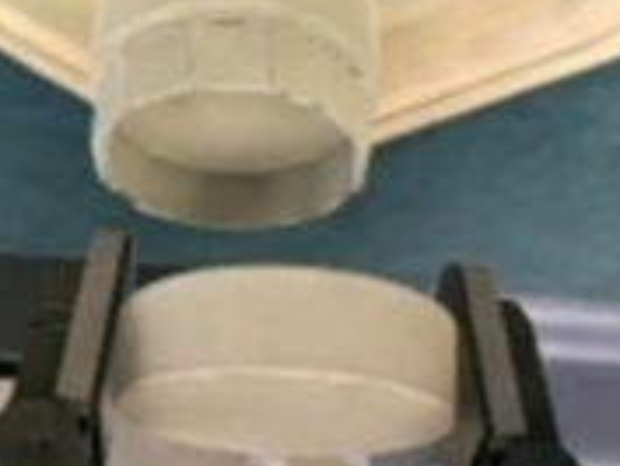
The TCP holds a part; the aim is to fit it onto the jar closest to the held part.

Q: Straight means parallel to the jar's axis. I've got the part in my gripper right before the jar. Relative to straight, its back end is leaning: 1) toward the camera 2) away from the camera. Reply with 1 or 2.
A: 2
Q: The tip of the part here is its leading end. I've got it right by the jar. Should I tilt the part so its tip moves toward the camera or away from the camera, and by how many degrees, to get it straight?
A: Tip away from the camera, 5°
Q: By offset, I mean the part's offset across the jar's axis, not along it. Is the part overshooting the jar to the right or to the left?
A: right
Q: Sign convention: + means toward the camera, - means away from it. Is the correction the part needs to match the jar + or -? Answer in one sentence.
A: The correction is +.
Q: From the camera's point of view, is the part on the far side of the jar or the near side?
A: The far side
